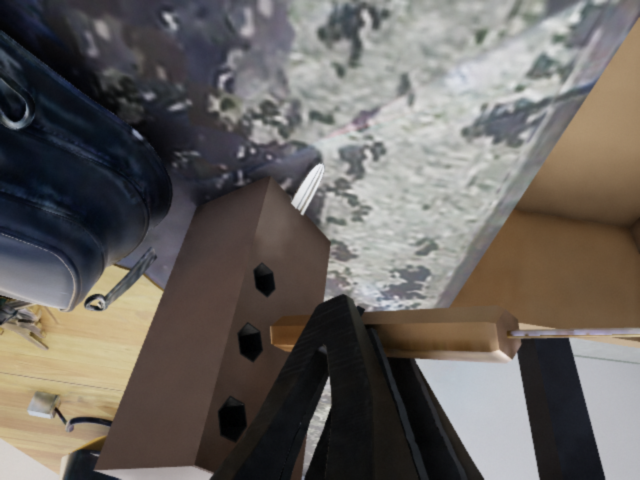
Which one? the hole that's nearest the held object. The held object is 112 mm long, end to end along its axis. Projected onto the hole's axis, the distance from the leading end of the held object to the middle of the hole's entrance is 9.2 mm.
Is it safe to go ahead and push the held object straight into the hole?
No. Tilt the held object's tail end 7 degrees up in the image and 21 degrees away from the camera, pivoting on its leading end. Shift the held object 1 mm down in the image and 5 mm toward the camera. Then guide it straight in.
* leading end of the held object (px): (281, 333)
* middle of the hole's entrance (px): (250, 342)
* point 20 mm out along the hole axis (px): (300, 331)
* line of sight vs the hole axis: 50 degrees
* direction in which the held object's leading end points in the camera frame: [-0.62, 0.16, 0.77]
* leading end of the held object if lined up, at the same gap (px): (272, 337)
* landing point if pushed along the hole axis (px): (259, 338)
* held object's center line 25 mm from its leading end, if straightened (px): (348, 319)
